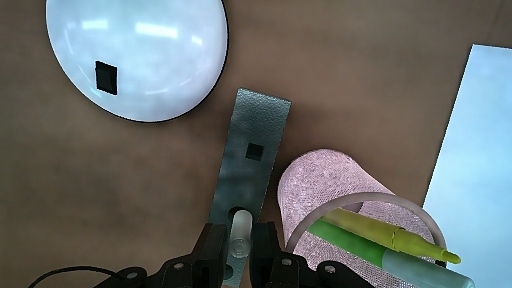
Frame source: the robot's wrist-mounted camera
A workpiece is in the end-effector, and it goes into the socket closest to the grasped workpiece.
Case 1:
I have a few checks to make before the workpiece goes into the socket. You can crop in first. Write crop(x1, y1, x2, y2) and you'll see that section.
crop(190, 180, 290, 280)
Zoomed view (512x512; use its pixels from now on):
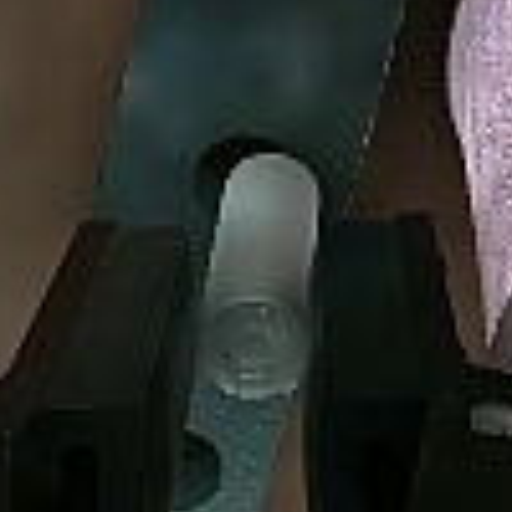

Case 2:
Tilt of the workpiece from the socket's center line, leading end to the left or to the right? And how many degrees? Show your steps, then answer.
Leading end at (271, 195)
30 mm back along its center line: (257, 310)
If it were straight, that would be at (254, 313)
The difference has a component of 3.1 px to the right
At about 7.3 px/mm, that's 3.1 / 7.3 = 0.4 mm
Its back end leans asin(0.4 / 30) = 1° that way, so its leading end points to the left
Answer: Left, 1°
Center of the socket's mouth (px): (246, 184)
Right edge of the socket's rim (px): (300, 193)
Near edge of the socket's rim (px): (254, 136)
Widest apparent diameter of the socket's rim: 109 px
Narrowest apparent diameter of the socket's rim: 97 px
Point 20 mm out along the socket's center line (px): (233, 257)
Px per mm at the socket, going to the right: 6.1
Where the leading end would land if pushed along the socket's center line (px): (272, 186)
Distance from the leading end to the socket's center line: 4.2 mm
